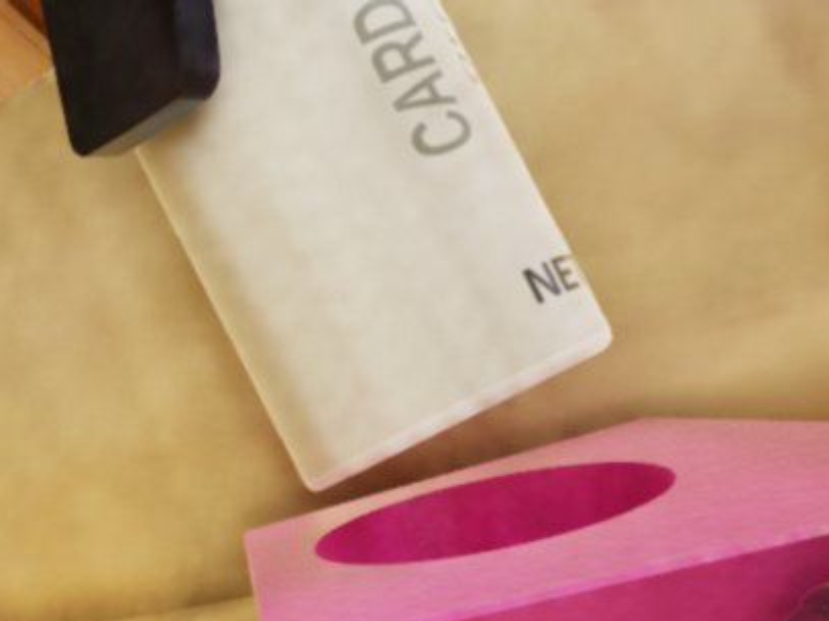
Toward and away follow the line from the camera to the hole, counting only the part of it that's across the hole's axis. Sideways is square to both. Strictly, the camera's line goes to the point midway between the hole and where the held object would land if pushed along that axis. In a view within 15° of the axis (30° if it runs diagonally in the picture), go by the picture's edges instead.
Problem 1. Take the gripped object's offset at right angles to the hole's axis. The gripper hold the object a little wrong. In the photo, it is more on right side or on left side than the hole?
Left side
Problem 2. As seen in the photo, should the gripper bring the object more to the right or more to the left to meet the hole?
It should bring it more to the right.
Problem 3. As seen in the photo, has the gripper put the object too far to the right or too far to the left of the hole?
It has put it too far to the left.
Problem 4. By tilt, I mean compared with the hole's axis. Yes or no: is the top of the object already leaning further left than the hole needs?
yes
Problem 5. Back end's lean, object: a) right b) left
b
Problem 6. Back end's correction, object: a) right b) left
a
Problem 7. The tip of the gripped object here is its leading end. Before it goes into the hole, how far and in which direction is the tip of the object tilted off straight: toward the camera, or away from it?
6.1° toward the camera
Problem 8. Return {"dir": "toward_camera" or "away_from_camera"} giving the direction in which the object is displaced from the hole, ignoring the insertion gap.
{"dir": "toward_camera"}
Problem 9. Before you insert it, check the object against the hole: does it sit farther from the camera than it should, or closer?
Closer
